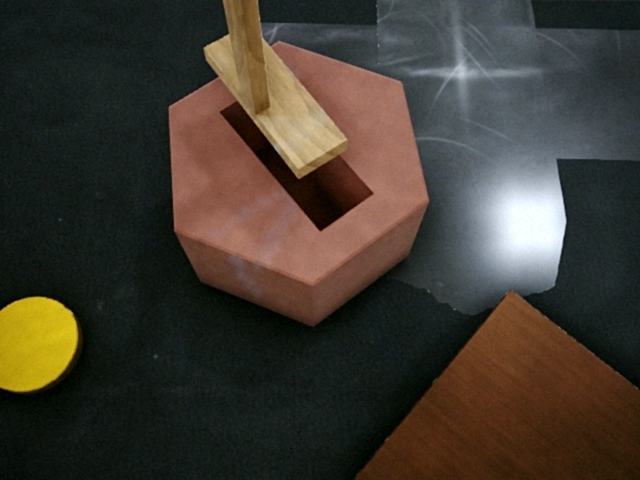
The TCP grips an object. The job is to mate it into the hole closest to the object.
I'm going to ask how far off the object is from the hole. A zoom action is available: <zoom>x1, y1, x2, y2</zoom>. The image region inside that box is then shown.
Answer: <zoom>90, 0, 450, 360</zoom>
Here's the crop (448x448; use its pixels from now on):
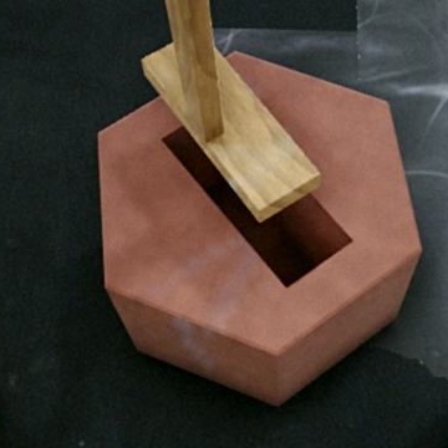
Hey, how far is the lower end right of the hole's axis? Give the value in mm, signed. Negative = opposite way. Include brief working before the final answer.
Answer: Lower end at (229, 129), hole at (254, 188)
Gap along the axis ≈ 19.1 mm
Pushed straight in, it lands at (234, 178)
Its miss has a component of 19.5 px left
Scale that way ≈ 4.36 px/mm
Offset = 19.5 / 4.36 = 4.5 mm
Final answer: -4.5
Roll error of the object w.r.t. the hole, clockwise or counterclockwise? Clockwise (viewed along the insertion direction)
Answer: Clockwise
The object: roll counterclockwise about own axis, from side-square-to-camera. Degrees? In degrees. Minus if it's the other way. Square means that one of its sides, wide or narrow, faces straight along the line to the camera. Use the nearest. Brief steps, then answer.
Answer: Across its lower end, its midline runs from (199, 146) to (258, 112)
Square to the camera, that would run from (194, 132) to (263, 125)
So it's rolled about 28° counterclockwise
Final answer: 28
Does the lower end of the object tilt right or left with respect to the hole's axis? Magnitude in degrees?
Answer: 0°
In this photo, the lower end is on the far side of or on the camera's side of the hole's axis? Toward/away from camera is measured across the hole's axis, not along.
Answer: Far side
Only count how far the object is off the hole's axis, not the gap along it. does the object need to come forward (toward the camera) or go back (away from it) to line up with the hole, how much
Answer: forward, 3.1 mm
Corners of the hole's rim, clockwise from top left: (160, 139), (225, 99), (353, 241), (286, 288)
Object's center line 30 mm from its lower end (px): (217, 24)
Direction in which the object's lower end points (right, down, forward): [0.00, 0.39, 0.92]
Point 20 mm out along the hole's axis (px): (251, 137)
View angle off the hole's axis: 31°
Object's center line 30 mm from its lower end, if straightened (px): (218, 24)
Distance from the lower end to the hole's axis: 5.4 mm
